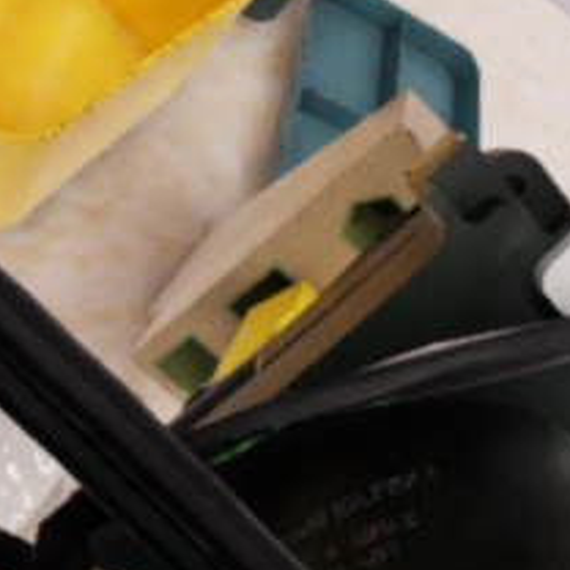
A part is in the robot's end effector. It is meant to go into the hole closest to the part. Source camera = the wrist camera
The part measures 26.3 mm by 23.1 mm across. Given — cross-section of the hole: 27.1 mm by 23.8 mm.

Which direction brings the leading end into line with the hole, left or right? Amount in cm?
0.77 cm left

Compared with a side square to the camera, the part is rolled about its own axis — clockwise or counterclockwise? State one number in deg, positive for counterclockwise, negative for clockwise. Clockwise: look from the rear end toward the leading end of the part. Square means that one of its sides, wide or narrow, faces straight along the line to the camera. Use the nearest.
-35

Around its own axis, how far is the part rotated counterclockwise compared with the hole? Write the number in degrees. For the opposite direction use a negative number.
-9

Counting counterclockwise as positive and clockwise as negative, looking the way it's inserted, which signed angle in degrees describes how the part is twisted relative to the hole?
-9°
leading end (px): (296, 317)
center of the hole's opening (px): (275, 310)
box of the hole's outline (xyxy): [228, 267, 325, 348]
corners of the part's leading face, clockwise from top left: (248, 309), (305, 278), (344, 326), (287, 353)
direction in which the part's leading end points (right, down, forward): [0.25, -0.40, 0.88]
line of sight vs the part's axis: 38°
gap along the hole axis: 0.05 cm
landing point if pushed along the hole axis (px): (296, 317)
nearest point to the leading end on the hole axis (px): (275, 310)
